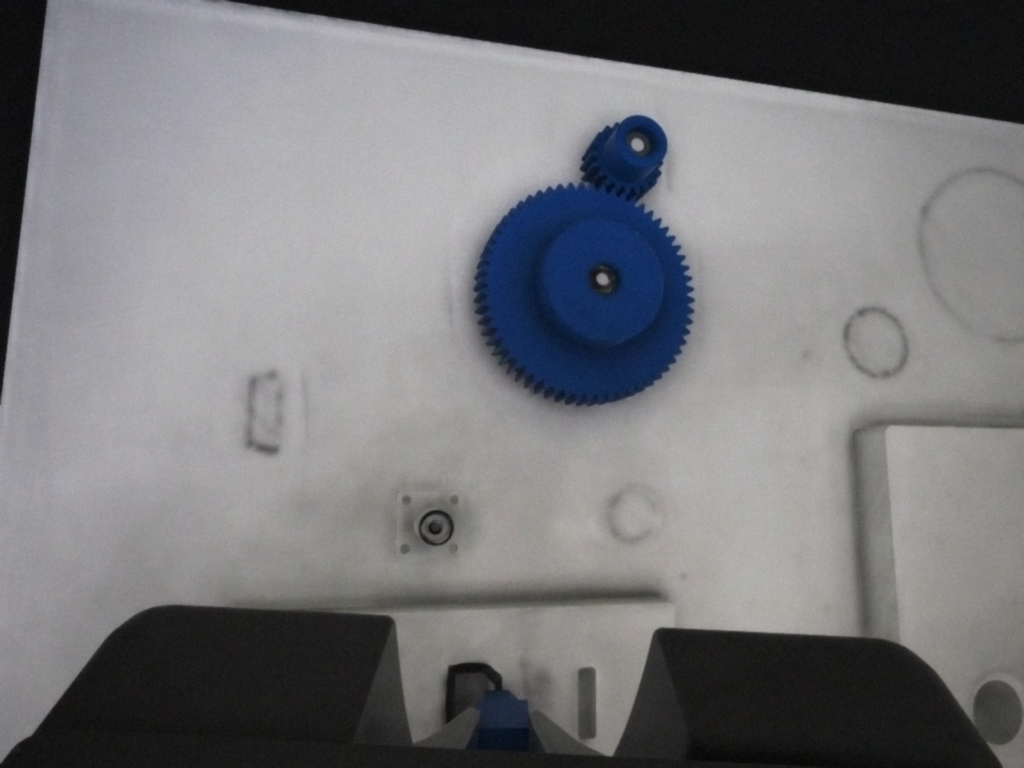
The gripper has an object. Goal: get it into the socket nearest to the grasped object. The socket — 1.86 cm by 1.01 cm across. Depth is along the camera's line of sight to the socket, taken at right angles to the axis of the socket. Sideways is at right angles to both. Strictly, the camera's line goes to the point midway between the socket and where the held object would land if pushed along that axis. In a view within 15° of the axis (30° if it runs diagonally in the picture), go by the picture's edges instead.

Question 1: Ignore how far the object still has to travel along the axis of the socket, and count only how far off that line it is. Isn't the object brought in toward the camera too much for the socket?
No

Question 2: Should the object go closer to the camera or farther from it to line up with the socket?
Closer

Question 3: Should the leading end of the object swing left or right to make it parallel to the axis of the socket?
left

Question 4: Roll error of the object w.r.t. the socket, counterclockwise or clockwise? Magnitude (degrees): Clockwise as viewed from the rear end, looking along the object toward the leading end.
1.4° counterclockwise

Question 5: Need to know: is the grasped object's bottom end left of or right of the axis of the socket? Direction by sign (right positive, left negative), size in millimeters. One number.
4.1

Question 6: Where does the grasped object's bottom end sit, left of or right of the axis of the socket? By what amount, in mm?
4.1 mm right

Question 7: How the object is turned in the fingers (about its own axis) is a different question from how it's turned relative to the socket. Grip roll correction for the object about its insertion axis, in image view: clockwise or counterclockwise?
clockwise
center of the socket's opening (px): (475, 712)
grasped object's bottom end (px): (503, 727)
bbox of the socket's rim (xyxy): [454, 672, 495, 754]
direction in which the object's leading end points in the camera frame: [0.00, 0.07, 1.00]
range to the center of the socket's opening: 18.3 cm
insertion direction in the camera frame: [-0.23, 0.14, 0.96]
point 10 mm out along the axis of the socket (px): (482, 727)
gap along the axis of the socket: 2.5 mm
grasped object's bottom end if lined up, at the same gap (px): (476, 715)
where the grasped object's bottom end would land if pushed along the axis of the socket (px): (501, 723)
